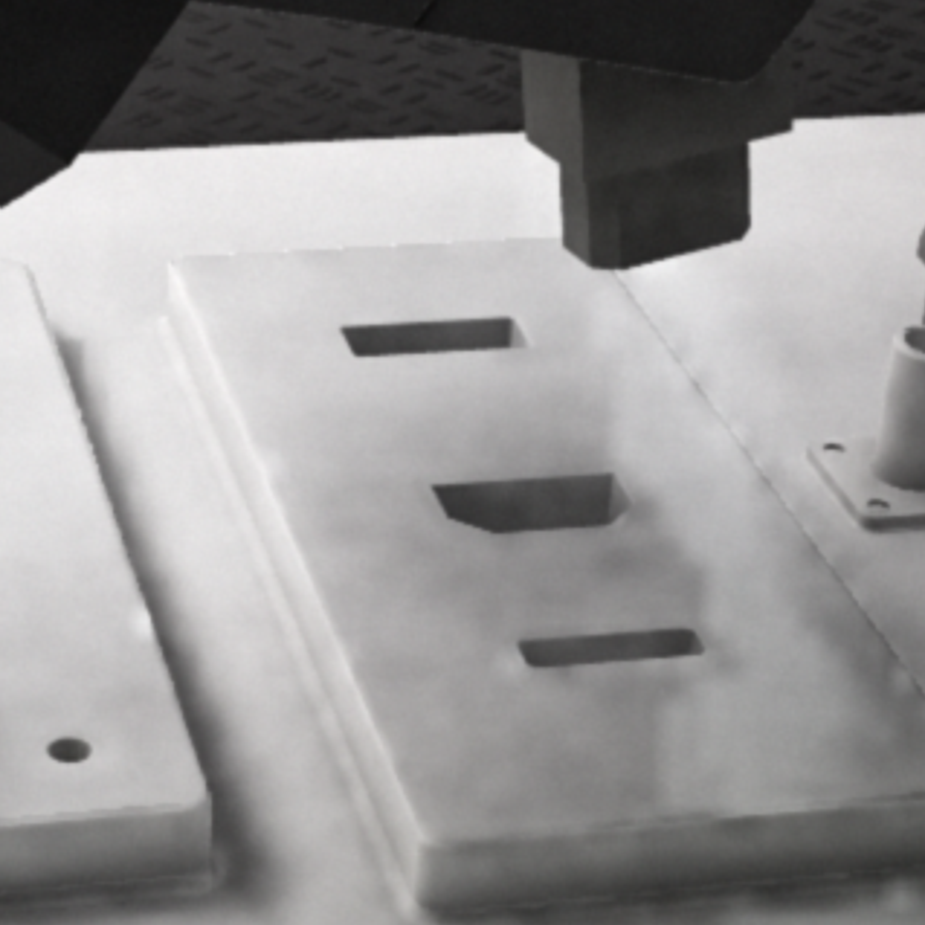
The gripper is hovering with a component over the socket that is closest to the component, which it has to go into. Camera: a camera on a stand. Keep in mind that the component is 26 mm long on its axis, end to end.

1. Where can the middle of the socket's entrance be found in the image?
(536, 502)
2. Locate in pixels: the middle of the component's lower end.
(661, 240)
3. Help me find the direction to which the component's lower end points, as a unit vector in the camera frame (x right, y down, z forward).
[0.10, 0.85, 0.51]
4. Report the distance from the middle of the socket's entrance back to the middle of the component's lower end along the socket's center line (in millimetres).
28
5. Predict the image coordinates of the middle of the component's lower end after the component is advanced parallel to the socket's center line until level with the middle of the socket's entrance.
(630, 505)
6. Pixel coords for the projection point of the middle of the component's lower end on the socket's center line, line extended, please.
(562, 237)
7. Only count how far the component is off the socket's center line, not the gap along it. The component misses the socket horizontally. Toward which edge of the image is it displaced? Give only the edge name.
right
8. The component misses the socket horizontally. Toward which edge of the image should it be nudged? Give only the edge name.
left
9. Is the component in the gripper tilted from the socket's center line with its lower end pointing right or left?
Right
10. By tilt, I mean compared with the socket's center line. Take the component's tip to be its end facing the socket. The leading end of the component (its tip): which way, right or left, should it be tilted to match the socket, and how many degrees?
Left, 8°
